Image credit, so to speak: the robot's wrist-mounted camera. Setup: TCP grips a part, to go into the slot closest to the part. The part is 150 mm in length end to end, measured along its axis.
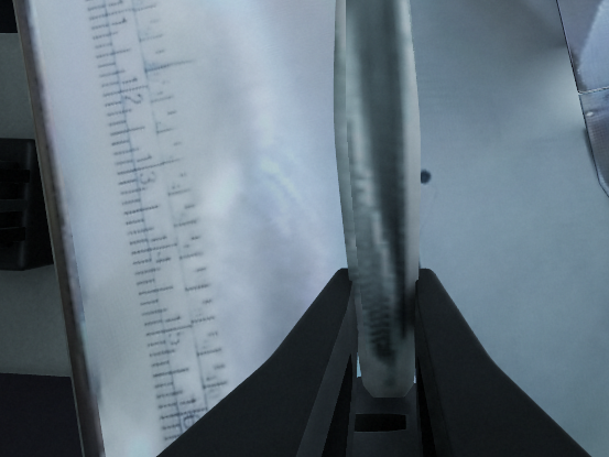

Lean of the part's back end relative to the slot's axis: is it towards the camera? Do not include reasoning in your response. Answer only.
Yes
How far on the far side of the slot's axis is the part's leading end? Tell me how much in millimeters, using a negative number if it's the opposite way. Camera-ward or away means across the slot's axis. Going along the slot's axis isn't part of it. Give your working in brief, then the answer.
Leading end at (388, 389), slot at (376, 422)
Gap along the axis ≈ 3.9 mm
Pushed straight in, it lands at (389, 403)
Its miss has a component of 18.2 px away from the camera
Scale that way ≈ 3.64 px/mm
Offset = 18.2 / 3.64 = 5.0 mm
Answer: 5.0
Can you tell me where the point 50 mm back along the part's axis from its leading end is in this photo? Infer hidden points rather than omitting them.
(384, 248)
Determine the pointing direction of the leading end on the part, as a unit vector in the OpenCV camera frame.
[0.03, 0.74, 0.67]
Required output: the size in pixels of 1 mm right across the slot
4.6
